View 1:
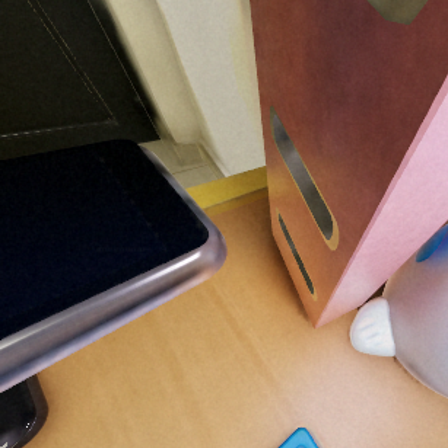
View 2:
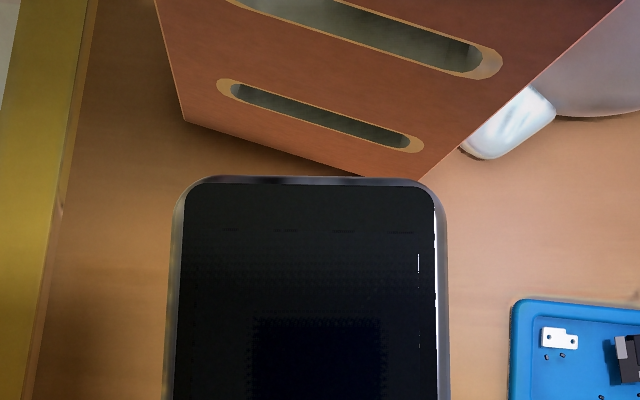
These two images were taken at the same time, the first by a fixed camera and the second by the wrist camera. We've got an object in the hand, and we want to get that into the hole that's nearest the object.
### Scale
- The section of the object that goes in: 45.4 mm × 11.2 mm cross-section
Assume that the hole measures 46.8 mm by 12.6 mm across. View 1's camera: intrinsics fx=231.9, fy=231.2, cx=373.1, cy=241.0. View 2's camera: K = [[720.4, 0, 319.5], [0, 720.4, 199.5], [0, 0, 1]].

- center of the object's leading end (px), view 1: (190, 195)
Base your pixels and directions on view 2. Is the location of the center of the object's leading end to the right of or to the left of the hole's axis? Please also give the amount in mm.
right, 0.4 mm
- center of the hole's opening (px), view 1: (299, 175)
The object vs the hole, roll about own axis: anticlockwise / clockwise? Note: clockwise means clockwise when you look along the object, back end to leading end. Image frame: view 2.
anticlockwise
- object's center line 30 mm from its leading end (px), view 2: (306, 360)
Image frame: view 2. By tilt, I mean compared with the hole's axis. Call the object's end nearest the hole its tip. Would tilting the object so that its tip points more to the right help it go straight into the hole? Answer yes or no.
yes
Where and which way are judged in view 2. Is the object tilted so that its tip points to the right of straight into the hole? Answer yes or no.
no
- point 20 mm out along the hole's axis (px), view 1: (227, 187)
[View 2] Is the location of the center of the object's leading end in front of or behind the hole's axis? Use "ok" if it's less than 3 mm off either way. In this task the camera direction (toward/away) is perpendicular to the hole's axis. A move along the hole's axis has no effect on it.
ok
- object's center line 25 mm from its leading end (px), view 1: (46, 245)
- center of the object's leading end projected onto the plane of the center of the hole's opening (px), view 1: (300, 177)
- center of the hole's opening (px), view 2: (354, 24)
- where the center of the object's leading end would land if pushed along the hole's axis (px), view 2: (355, 26)
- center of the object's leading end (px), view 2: (310, 177)
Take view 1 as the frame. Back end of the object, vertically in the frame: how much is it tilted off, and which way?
10°, down
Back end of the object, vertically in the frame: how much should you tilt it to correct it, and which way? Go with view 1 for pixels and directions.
10°, up
